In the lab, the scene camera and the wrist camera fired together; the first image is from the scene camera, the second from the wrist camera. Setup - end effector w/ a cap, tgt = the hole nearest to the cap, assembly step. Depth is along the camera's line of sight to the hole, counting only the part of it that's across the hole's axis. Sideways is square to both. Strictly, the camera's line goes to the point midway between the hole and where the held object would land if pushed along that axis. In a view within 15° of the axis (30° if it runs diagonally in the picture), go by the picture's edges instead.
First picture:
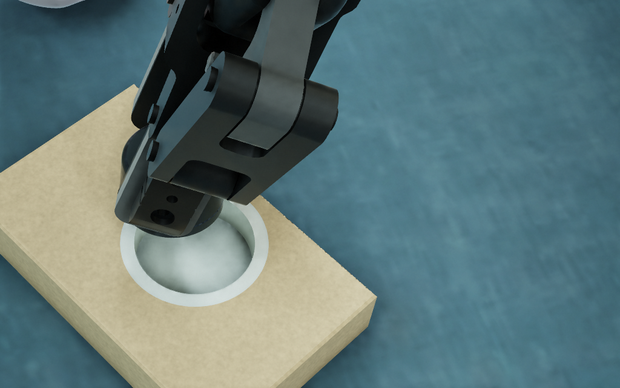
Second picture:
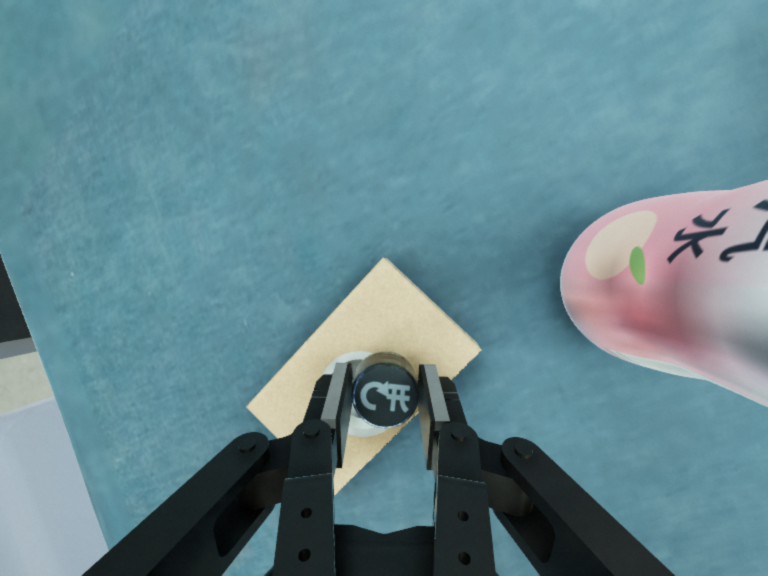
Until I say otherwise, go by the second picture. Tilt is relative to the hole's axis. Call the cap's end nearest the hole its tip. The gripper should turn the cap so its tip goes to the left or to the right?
So the tip goes to the right.
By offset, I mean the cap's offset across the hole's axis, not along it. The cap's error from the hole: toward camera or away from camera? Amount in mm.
Toward camera, 12 mm.
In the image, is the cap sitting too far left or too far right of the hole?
Right
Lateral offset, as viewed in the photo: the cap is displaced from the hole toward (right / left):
Right
